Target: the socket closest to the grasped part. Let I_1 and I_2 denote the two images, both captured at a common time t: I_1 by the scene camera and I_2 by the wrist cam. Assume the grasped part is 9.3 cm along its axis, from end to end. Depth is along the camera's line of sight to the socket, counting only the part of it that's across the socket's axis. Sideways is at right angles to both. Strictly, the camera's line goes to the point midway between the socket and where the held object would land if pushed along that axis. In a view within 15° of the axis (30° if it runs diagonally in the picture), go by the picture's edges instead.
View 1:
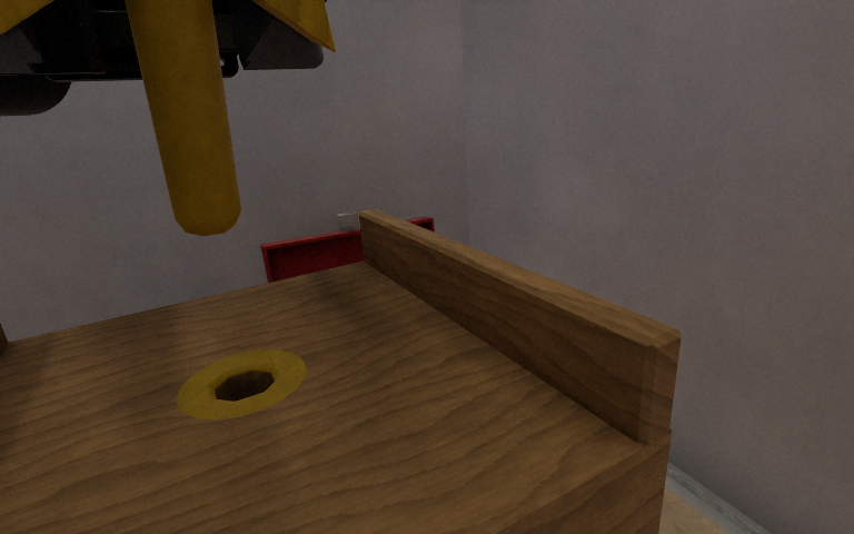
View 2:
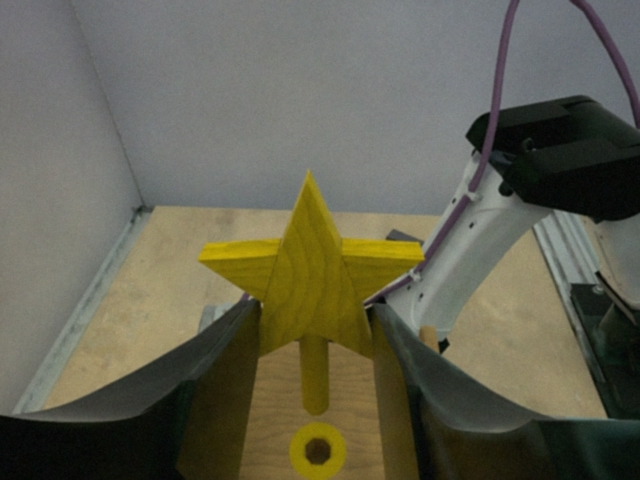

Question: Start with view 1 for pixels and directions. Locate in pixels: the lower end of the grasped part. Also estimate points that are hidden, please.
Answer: x=210, y=225

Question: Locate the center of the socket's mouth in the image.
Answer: x=243, y=380

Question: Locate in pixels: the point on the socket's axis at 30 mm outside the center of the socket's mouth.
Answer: x=210, y=233

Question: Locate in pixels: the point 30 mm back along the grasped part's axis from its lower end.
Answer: x=173, y=28

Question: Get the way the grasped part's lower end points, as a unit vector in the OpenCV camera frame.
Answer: [-0.08, 0.84, 0.53]

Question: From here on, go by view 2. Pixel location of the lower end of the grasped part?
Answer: x=316, y=407

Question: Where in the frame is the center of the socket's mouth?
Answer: x=317, y=450

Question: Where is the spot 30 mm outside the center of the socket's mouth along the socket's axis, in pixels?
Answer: x=316, y=417

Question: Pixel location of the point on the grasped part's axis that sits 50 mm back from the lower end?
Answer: x=312, y=298

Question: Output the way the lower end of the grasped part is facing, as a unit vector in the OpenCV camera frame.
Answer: [0.02, 0.89, 0.47]

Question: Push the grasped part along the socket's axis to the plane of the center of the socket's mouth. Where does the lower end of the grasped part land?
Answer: x=318, y=443

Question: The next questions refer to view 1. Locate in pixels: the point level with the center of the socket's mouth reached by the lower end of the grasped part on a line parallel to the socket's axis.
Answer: x=246, y=387

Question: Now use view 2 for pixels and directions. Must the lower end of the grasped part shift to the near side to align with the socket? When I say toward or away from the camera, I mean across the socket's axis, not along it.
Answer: yes

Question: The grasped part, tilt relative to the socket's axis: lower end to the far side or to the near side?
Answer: near side

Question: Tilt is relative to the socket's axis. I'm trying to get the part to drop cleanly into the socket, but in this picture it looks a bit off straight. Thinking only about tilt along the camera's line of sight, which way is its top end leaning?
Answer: Away from the camera

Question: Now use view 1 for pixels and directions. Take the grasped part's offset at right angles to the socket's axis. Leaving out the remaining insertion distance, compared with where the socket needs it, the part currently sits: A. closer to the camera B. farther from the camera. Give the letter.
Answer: A

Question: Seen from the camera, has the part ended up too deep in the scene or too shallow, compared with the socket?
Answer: Too shallow
